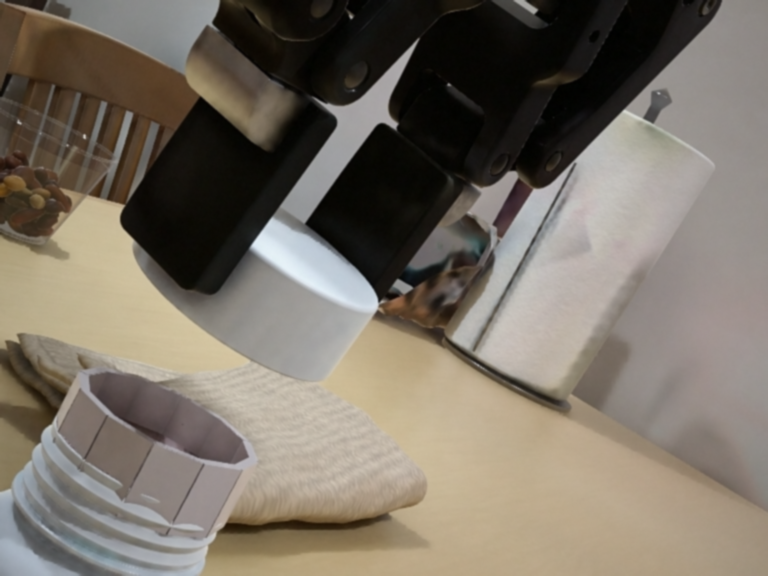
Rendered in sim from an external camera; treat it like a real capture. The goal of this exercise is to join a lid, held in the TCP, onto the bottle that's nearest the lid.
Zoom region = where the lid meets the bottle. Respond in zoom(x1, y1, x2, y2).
zoom(10, 186, 400, 576)
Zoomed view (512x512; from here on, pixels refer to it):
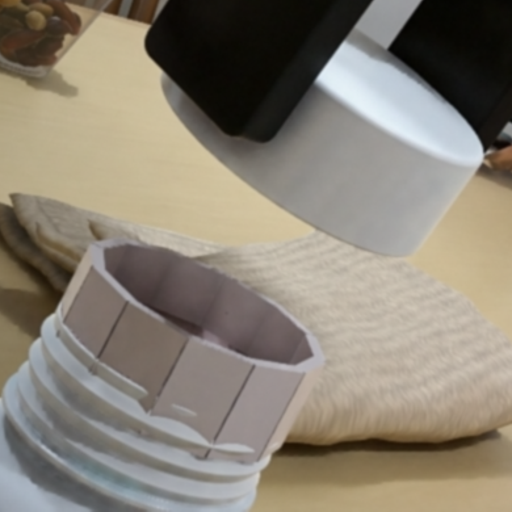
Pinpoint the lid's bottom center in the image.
(292, 159)
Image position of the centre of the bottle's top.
(209, 301)
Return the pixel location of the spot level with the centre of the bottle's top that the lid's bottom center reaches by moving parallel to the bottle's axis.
(213, 311)
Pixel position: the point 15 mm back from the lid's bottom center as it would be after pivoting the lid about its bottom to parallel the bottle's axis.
(341, 67)
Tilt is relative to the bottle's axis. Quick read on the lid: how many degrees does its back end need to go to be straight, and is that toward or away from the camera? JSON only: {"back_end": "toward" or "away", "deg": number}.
{"back_end": "away", "deg": 6}
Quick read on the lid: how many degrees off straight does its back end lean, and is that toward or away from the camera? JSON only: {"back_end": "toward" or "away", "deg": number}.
{"back_end": "toward", "deg": 6}
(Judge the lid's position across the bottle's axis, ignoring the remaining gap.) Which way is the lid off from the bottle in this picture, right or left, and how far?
Right, 1 mm
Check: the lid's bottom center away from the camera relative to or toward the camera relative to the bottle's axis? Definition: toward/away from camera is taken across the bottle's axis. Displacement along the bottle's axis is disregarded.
Toward
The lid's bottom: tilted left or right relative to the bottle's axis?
Left
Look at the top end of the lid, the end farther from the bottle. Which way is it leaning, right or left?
Right
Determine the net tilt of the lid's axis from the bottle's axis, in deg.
9°
